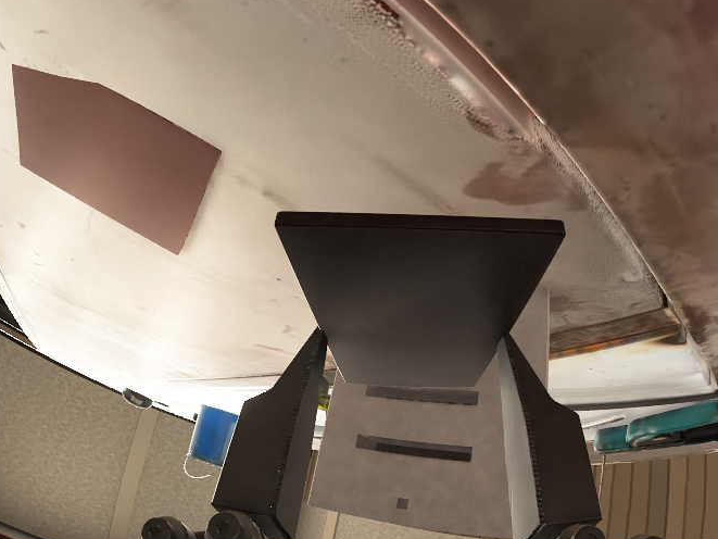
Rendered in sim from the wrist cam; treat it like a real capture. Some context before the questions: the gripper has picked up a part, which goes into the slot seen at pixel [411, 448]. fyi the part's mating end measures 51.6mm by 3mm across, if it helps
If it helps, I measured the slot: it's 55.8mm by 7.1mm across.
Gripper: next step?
Swing the part's back end 15 degrees to the left and 2 degrees toward the top of the picture, pivoting on its leading end. Twist it 7 degrees clockwise, as seen from its back end. Shift the part 0.0086 m to the left and 0.0216 m toward the bottom of the picture. Then slide it straight in.
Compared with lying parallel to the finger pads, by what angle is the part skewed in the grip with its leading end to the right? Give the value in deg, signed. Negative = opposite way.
0
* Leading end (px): (409, 383)
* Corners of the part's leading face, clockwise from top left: (345, 376), (473, 380), (474, 387), (345, 383)
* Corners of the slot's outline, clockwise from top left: (357, 433), (472, 446), (470, 462), (355, 447)
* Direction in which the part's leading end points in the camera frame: [0.03, 0.55, 0.83]
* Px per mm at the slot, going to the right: 2.1
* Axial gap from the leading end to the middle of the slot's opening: 0.0368 m
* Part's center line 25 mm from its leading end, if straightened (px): (392, 363)
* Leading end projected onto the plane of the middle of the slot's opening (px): (428, 403)
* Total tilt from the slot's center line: 15 degrees
